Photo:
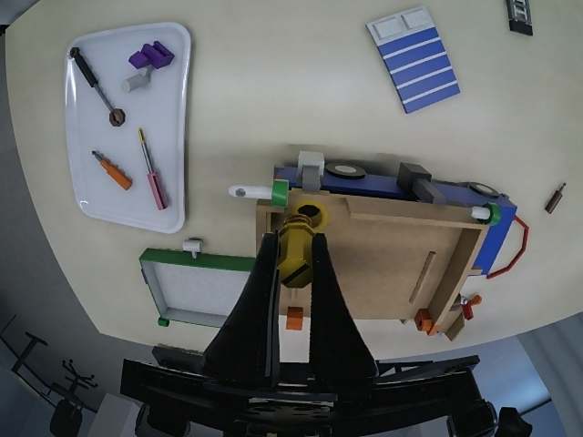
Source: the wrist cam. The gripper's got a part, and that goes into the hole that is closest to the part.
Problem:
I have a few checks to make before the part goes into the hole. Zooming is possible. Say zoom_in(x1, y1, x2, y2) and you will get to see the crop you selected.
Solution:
zoom_in(230, 160, 370, 300)
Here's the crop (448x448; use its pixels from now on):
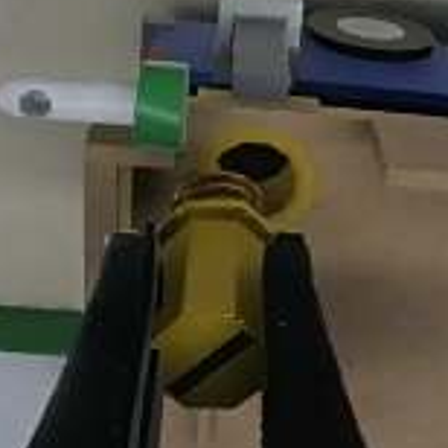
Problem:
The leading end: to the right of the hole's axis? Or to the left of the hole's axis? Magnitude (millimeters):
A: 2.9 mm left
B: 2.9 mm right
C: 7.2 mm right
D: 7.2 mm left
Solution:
D
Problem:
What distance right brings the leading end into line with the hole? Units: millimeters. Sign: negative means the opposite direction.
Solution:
7.2
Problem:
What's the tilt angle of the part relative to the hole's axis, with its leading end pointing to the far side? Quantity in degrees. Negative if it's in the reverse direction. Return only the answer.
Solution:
0
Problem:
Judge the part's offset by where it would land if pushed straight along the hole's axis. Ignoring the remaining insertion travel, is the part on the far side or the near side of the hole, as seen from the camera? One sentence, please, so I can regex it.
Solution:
It is on the near side.
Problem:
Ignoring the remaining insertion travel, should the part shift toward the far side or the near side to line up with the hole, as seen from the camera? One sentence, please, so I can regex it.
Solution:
It should shift toward the far side.
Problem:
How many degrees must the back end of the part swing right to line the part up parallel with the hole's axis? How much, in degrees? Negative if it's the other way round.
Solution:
0
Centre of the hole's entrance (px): [252, 184]
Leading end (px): [218, 200]
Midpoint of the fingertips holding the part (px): [212, 260]
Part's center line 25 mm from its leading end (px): [214, 267]
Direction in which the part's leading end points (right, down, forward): [0.05, -0.47, 0.88]
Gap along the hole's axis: 14.6 mm
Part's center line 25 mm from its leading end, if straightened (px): [213, 267]
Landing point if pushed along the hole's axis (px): [220, 167]
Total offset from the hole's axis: 8.2 mm
